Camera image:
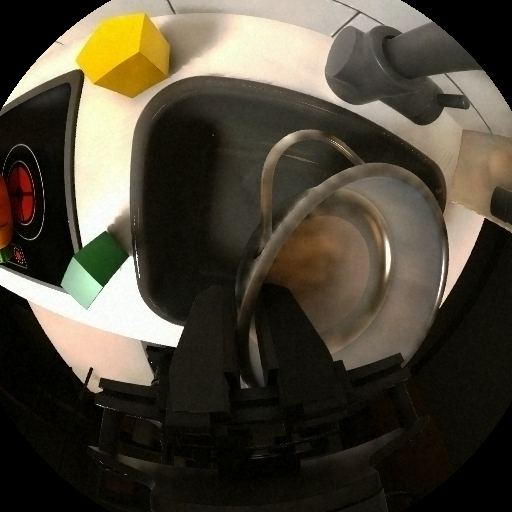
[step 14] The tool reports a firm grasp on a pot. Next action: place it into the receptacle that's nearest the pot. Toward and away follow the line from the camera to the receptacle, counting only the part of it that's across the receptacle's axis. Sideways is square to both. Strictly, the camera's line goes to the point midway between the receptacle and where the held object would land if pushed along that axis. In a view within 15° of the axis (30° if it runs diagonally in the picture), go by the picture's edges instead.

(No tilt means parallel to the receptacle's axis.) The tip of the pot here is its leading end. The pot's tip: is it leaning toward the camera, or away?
away
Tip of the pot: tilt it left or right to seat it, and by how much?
Right by 15.9°
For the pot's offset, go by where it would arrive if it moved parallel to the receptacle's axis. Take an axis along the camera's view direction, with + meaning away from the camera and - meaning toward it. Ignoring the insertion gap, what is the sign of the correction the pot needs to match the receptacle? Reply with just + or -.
-
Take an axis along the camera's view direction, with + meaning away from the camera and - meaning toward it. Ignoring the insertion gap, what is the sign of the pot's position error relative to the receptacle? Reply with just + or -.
+
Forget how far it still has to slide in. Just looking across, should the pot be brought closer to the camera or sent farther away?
closer
